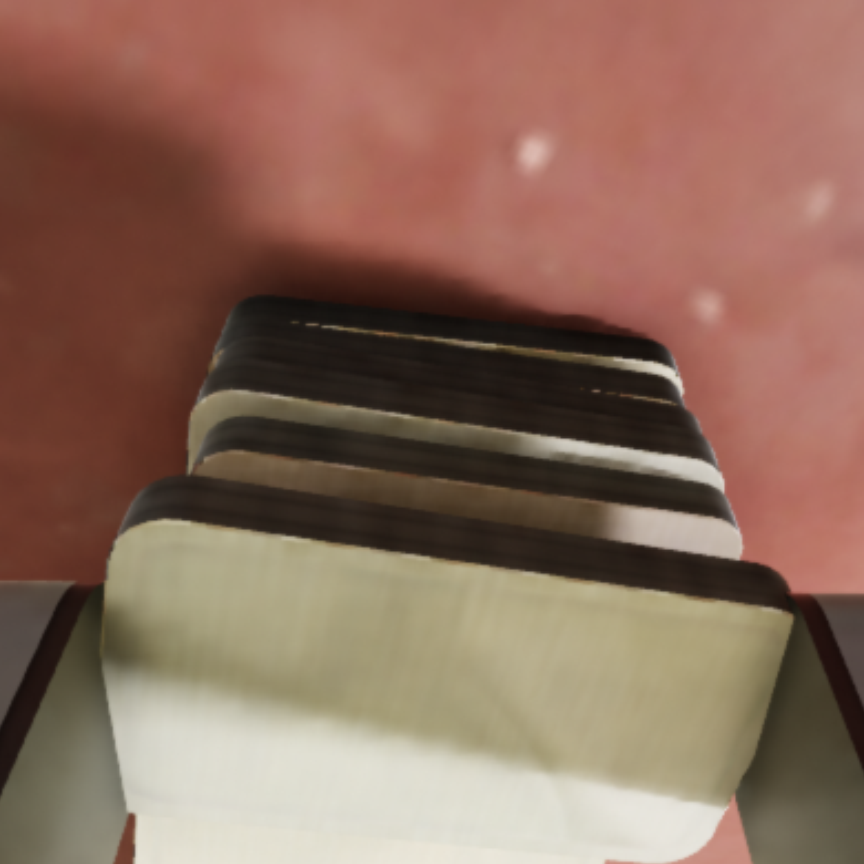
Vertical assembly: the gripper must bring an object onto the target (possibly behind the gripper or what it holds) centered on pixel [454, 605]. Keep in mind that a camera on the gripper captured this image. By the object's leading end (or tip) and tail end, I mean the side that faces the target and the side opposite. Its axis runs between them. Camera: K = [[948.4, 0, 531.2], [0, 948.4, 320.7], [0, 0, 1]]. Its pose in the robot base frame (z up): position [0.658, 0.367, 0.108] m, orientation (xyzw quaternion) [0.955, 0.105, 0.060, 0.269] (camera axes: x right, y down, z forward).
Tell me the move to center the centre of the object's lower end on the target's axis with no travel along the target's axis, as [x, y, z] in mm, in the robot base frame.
[1.7, -6.6, 0.0]
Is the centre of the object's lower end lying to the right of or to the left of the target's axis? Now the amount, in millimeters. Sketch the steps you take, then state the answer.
Leading end at (448, 664), target at (454, 605)
Gap along the axis ≈ 11.7 mm
Pushed straight on, it lands at (450, 551)
Its miss has a component of 5.3 px left
Scale that way ≈ 11.38 px/mm
Offset = 5.3 / 11.38 = 0.5 mm
Answer: Left, 0.5 mm
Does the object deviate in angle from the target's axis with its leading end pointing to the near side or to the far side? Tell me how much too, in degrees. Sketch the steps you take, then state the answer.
Leading end at (448, 664)
10 mm back along its center line: (446, 783)
If it were straight, that would be at (446, 789)
The difference has a component of 5.8 px to the near side
At about 8.88 px/mm, that's 5.8 / 8.88 = 0.7 mm
Its tail end leans asin(0.7 / 10) = 4° that way, so its leading end points to the far side
Answer: Far side, 4°
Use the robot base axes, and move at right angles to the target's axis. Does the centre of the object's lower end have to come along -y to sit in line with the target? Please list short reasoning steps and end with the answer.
Move right ≈ 0.5 mm, along [0.98, 0.18, 0.00]
Move to the far side ≈ 6.7 mm, along [0.18, -0.98, 0.00]
y: 0.5 × 0.18 + 6.7 × -0.98 = -6.5 mm
Answer: Yes
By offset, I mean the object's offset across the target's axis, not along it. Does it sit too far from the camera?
No.
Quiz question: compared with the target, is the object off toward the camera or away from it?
Toward it
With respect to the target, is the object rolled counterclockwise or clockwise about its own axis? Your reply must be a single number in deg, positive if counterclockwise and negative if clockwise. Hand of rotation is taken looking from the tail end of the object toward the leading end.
-1
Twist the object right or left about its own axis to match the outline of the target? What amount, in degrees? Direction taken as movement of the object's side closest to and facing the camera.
Left, 1°
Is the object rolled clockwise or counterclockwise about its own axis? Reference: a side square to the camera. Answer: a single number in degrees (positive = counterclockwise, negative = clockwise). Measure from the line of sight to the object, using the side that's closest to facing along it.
-12
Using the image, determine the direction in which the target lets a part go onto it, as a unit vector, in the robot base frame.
[0.00, 0.00, -1.00]
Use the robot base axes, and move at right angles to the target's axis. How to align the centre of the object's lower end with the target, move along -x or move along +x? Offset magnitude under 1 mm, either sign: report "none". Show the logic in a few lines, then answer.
Move right ≈ 0.5 mm, along [0.98, 0.18, 0.00]
Move to the far side ≈ 6.7 mm, along [0.18, -0.98, 0.00]
x: 0.5 × 0.98 + 6.7 × 0.18 = 1.7 mm
Answer: +x
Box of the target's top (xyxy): [171, 442, 760, 730]
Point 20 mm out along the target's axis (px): (452, 821)
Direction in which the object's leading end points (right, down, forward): [-0.07, -0.47, 0.88]
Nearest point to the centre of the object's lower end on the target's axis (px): (453, 720)
